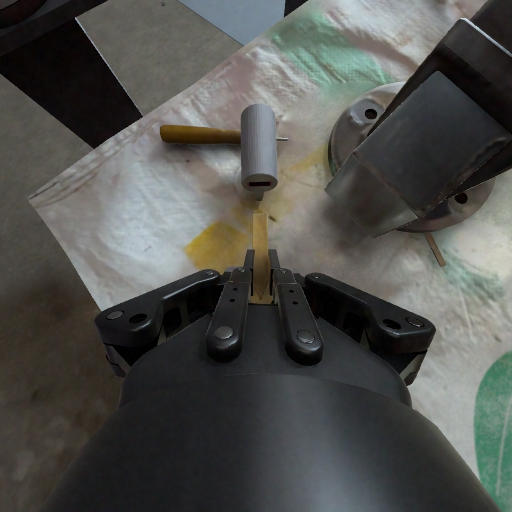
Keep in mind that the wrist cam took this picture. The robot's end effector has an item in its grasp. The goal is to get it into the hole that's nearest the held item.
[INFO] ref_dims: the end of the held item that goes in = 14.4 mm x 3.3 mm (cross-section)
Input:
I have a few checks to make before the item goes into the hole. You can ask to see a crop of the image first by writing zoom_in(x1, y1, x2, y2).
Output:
zoom_in(160, 140, 290, 270)
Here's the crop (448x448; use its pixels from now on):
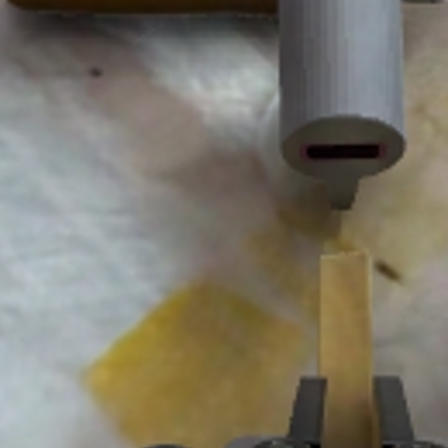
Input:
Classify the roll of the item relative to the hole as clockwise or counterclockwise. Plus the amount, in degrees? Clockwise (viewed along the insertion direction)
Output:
Can't tell exactly from this view: somewhere between 5° counterclockwise and 33° counterclockwise. I'd look again from closer, or from another side.
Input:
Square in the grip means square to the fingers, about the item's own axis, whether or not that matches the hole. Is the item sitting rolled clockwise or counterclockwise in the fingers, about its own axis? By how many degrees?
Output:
Can't tell exactly from this view: probably between 4° clockwise and 24° counterclockwise. A closer look or another angle would help.
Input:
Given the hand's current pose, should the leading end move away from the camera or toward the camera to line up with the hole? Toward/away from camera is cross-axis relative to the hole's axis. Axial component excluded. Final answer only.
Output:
toward
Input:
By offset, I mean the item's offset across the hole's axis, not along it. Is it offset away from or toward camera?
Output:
Away
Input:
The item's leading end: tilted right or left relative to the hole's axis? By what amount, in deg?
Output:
right, 1°
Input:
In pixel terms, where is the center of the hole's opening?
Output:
[343, 152]
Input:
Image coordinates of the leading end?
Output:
[344, 254]
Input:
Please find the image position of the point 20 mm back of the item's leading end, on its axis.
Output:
[345, 329]
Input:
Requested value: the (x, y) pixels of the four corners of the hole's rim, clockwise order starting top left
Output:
[306, 145], [380, 144], [378, 158], [307, 159]
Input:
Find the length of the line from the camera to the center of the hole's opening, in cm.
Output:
17.3 cm
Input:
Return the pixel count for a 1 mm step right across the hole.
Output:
4.0
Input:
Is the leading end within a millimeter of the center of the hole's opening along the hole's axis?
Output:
no
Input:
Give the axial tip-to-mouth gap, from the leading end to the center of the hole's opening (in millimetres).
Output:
23 mm
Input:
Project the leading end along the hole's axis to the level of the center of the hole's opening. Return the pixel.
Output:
[342, 170]
